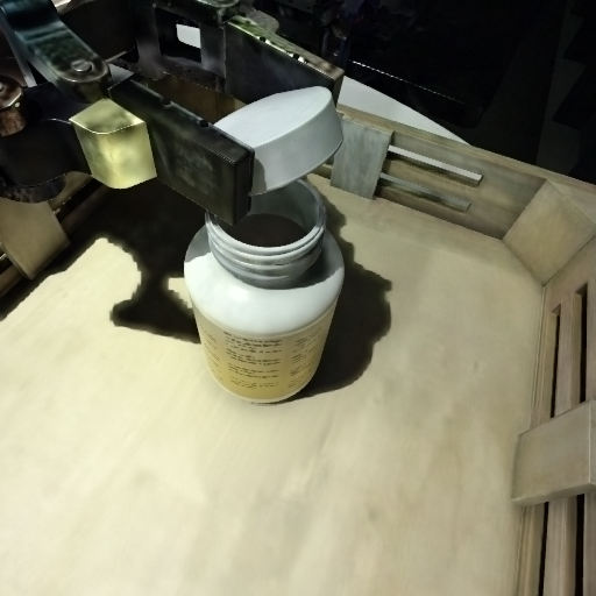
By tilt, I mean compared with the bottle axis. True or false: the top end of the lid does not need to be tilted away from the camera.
True
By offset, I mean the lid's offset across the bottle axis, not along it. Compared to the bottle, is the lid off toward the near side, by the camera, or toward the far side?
Toward the far side, 8.5 mm.
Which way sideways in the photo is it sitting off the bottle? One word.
right
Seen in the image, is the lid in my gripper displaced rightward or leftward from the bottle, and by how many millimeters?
Rightward, 1.9 mm
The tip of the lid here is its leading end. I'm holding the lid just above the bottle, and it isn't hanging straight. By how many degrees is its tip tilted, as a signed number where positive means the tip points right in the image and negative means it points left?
23°
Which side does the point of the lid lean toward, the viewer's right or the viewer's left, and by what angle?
The viewer's right, 23°
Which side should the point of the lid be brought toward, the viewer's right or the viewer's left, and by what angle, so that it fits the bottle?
The viewer's left, 23°
